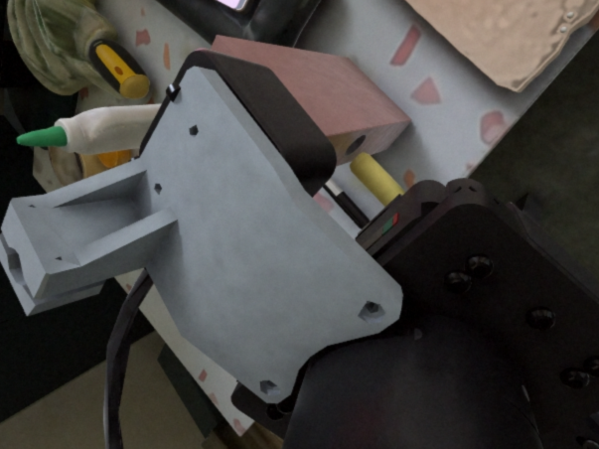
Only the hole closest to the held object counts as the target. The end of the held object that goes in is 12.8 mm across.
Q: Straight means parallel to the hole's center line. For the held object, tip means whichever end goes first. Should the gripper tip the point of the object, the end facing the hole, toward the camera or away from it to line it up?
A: Away from it

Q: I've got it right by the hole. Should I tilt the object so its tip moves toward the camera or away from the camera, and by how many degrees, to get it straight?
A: Tip away from the camera, 5°
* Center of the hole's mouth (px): (355,145)
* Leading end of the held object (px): (356,159)
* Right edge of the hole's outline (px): (365,135)
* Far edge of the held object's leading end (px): (357,160)
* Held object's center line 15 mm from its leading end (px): (376,180)
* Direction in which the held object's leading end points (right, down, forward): [-0.68, -0.72, 0.11]
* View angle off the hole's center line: 75 degrees
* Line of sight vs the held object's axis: 81 degrees
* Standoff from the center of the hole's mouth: 0.0048 m
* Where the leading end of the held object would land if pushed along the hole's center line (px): (350,152)
